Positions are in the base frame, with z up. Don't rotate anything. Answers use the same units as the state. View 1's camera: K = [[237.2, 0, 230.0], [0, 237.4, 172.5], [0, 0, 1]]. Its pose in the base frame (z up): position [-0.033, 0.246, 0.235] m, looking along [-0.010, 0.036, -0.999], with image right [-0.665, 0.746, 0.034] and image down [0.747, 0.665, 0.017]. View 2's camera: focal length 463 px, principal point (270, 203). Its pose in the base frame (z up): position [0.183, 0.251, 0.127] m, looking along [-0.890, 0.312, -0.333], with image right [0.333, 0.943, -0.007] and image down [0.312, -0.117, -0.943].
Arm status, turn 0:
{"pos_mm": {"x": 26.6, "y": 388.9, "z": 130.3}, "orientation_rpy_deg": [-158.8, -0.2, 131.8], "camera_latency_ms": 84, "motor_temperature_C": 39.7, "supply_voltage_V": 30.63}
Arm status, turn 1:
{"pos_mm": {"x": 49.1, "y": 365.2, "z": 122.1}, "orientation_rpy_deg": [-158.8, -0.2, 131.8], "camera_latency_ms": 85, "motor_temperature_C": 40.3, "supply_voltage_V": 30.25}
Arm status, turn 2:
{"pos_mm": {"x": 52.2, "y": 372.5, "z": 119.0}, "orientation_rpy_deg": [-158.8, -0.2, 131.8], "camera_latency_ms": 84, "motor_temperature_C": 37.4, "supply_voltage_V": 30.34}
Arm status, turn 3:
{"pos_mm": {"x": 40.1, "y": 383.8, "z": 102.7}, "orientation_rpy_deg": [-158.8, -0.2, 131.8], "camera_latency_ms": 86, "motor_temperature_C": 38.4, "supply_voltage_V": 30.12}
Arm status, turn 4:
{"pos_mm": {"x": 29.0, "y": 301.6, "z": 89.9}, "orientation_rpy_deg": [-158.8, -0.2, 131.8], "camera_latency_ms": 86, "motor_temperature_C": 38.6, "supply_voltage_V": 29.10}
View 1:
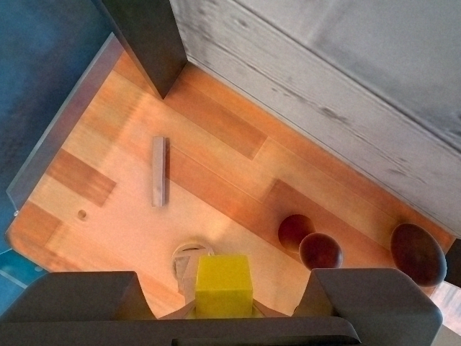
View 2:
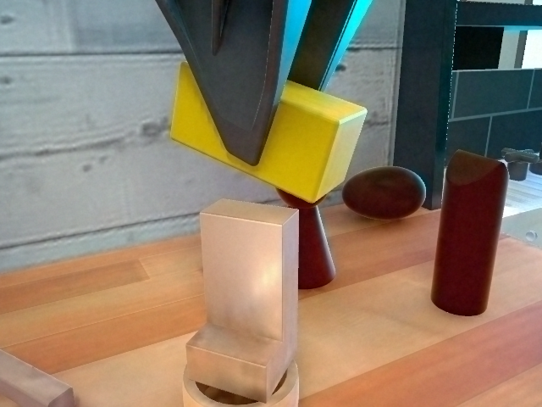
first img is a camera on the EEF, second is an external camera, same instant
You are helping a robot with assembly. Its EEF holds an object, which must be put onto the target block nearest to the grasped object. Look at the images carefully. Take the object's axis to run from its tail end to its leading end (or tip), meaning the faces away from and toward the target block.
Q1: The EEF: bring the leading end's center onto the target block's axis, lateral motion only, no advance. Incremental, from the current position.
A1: {"x": 19.2, "y": -9.3, "z": 0.0}

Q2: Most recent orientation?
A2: [-158.8, -0.2, 131.8]
